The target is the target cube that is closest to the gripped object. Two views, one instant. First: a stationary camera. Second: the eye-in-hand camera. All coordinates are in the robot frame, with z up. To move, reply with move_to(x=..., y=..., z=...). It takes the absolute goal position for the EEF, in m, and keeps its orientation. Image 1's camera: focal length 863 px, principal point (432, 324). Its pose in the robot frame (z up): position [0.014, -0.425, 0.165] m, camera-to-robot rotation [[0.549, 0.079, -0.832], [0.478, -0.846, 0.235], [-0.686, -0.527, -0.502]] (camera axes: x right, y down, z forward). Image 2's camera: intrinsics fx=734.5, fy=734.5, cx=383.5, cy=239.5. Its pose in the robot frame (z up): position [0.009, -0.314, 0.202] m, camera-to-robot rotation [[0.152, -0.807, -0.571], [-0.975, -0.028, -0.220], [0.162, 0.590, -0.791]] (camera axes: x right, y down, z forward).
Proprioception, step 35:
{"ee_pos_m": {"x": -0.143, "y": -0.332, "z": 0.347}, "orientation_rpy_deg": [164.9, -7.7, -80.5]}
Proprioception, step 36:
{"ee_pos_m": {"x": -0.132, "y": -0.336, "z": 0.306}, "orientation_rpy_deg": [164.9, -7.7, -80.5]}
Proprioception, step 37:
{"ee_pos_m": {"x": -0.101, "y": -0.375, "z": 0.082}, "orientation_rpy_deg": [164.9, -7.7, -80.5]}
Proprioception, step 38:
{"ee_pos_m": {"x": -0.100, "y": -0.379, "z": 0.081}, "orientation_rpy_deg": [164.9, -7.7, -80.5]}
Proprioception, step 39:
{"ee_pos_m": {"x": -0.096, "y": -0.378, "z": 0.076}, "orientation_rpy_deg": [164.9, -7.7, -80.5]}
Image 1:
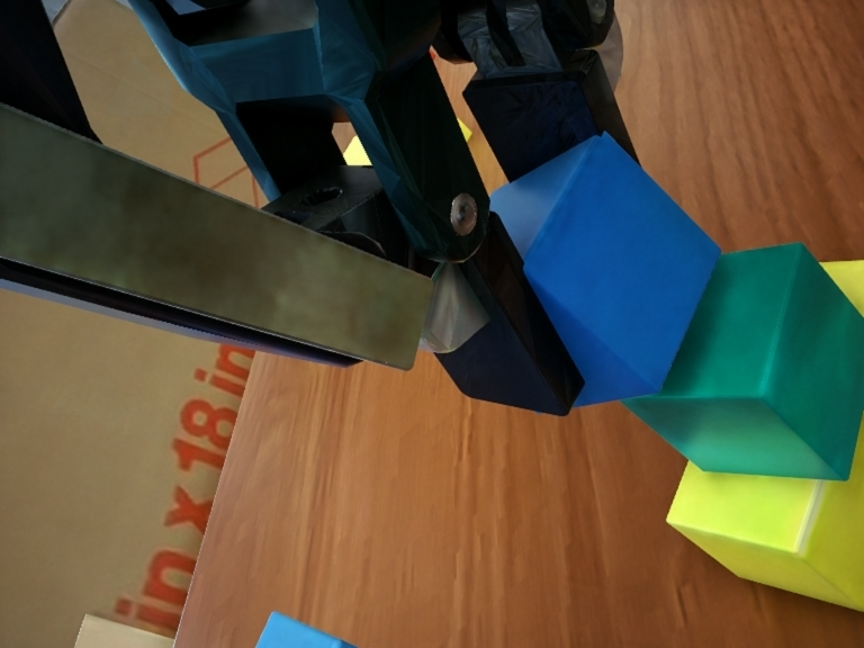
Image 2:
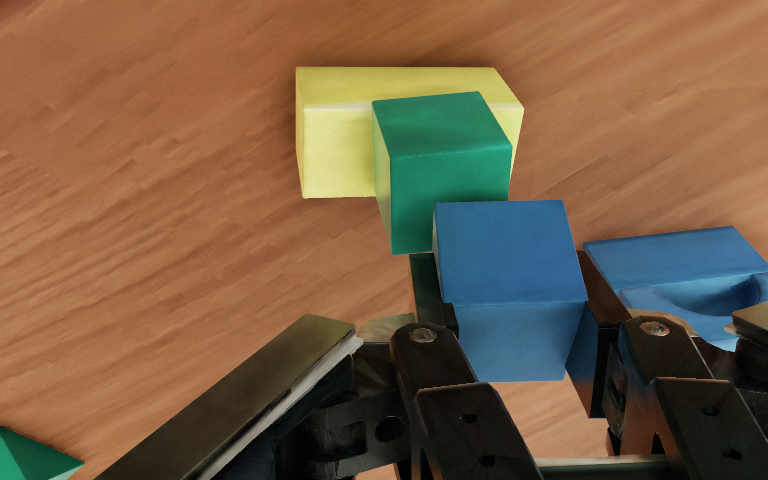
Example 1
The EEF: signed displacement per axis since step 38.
{"x": 0.004, "y": 0.001, "z": -0.005}

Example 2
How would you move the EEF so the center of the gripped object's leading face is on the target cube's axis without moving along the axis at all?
move_to(x=-0.091, y=-0.369, z=0.076)
